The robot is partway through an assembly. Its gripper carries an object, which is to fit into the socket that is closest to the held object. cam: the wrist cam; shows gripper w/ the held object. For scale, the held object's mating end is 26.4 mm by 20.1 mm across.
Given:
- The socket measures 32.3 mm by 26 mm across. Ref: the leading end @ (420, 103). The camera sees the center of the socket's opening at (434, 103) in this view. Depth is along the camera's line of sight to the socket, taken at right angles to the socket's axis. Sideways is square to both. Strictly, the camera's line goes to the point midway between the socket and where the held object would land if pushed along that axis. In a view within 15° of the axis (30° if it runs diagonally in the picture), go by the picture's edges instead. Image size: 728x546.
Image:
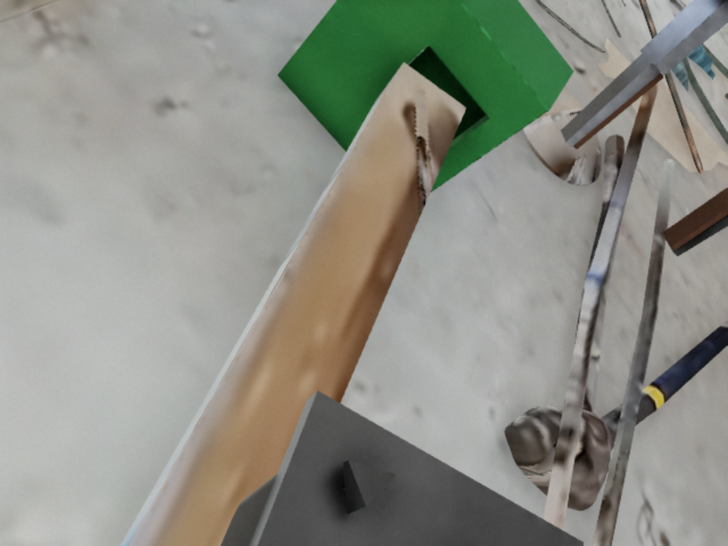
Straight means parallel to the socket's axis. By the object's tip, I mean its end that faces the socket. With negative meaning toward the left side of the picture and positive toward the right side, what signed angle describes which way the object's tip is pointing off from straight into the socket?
-10°
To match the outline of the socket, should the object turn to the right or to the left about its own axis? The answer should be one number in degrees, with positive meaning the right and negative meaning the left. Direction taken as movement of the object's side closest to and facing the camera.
8
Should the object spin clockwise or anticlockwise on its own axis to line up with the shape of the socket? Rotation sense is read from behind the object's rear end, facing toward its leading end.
Clockwise
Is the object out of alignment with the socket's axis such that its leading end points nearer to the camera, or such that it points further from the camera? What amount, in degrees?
5° nearer
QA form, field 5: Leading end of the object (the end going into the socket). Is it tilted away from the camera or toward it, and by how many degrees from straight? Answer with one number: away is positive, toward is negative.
-5°
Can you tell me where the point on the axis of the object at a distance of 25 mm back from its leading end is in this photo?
(395, 147)
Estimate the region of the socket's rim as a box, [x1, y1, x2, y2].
[381, 44, 489, 156]
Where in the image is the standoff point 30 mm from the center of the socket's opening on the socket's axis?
(397, 142)
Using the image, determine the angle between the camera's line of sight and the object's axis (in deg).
40
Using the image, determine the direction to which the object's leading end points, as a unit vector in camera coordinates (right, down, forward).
[0.38, -0.73, 0.56]
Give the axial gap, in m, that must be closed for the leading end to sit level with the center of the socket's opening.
0.005 m
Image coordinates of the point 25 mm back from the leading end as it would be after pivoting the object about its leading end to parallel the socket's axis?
(389, 135)
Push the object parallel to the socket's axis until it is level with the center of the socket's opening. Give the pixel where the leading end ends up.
(426, 96)
